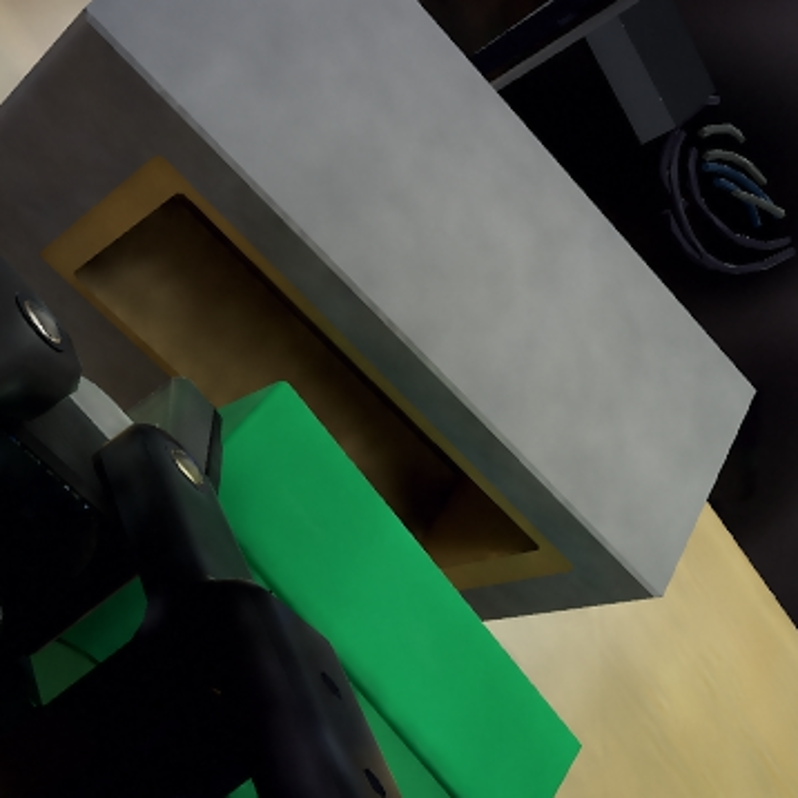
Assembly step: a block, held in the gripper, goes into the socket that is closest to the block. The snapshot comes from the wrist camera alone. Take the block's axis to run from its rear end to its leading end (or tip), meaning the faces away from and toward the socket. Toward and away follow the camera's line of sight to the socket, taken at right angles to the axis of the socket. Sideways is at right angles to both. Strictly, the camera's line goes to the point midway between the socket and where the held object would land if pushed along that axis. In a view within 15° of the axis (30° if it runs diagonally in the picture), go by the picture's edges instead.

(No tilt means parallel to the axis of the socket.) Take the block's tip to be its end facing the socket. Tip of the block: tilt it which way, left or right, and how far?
5° to the left
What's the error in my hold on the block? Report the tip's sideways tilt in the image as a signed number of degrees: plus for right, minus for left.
5°
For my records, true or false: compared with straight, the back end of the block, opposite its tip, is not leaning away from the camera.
True
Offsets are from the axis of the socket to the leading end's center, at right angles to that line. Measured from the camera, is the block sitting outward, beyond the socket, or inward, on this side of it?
Outward
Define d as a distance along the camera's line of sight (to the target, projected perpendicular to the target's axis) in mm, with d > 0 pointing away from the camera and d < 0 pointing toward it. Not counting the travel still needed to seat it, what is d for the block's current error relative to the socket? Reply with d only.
8.4
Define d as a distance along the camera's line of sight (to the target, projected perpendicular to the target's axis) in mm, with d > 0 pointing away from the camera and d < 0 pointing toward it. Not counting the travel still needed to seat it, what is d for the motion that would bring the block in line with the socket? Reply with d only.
-8.4
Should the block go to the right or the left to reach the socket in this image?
The left
